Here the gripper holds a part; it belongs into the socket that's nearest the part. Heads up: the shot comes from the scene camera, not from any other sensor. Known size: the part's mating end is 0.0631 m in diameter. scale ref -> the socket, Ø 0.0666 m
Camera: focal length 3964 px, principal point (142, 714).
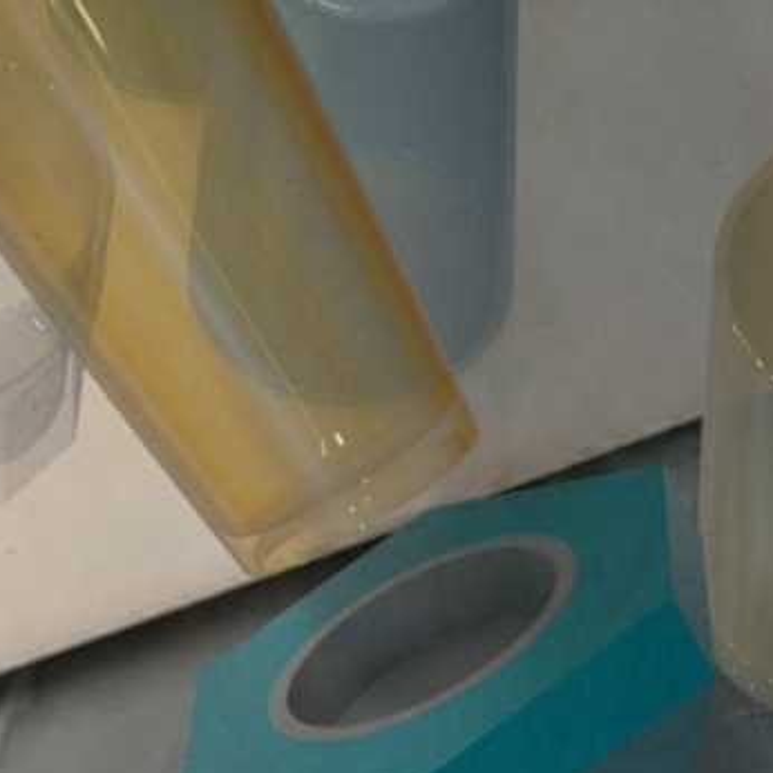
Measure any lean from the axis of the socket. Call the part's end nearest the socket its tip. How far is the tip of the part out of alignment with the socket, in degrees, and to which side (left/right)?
2 degrees, right
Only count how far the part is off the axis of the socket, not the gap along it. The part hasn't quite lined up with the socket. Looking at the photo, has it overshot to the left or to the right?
It has overshot to the right.
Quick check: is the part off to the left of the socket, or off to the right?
It's off to the right.
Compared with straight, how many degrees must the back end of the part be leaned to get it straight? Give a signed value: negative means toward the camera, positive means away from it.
-13°
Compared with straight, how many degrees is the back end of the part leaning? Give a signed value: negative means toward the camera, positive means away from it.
+13°
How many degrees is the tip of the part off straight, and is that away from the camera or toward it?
13°, toward the camera
